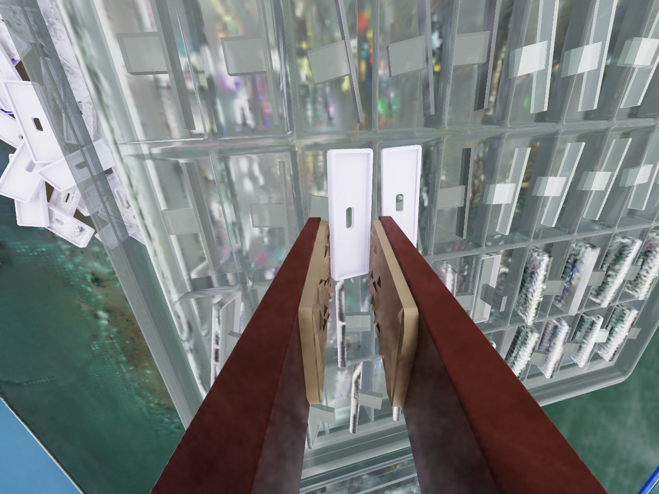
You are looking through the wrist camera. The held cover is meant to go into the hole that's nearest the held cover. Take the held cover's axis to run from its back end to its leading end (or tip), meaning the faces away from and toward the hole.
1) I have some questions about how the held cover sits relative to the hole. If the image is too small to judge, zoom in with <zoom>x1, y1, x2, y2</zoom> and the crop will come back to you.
<zoom>240, 70, 480, 310</zoom>
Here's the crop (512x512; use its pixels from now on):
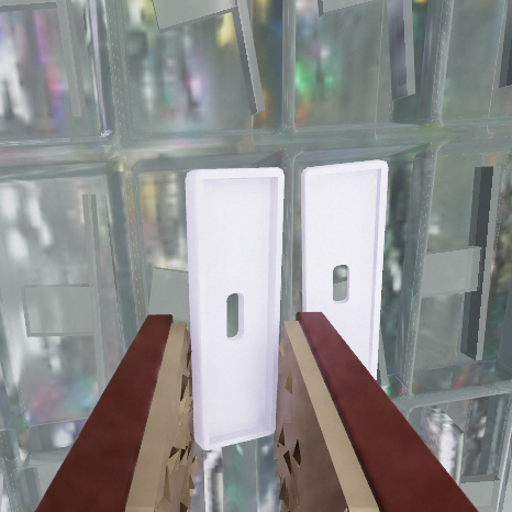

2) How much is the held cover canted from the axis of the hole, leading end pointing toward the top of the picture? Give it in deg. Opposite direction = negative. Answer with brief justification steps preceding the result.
Leading end at (229, 314)
10 mm back along its center line: (269, 333)
If it were straight, that would be at (253, 334)
The difference has a component of 0.0 px toward the top of the picture
At about 8.32 px/mm, that's 0.0 / 8.32 = 0.0 mm
Its back end leans asin(0.0 / 10) = 0° that way
Final answer: 0

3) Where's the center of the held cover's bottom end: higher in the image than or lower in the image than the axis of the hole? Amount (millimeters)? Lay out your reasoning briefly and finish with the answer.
Leading end at (229, 314), hole at (215, 304)
Gap along the axis ≈ 8.9 mm
Pushed straight in, it lands at (213, 301)
Its miss has a component of 3.2 px toward the top of the picture
Scale that way ≈ 6.56 px/mm
Offset = 3.2 / 6.56 = 0.5 mm
Final answer: Higher, 0.5 mm

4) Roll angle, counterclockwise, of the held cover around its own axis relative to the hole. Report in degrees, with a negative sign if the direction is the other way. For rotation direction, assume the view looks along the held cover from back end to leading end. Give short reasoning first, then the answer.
Across its leading end, its midline runs from (229, 169) to (230, 433)
Matched to the hole, that would run from (225, 169) to (233, 433)
So it's rolled about 1° clockwise
Final answer: -1

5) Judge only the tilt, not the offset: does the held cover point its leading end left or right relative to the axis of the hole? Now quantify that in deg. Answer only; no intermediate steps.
Left, 11 degrees

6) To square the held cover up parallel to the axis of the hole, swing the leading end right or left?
Right
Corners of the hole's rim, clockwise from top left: (131, 159), (282, 151), (281, 416), (157, 435)
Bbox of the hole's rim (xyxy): [131, 151, 282, 435]
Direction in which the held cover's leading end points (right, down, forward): [-0.39, -0.32, 0.86]
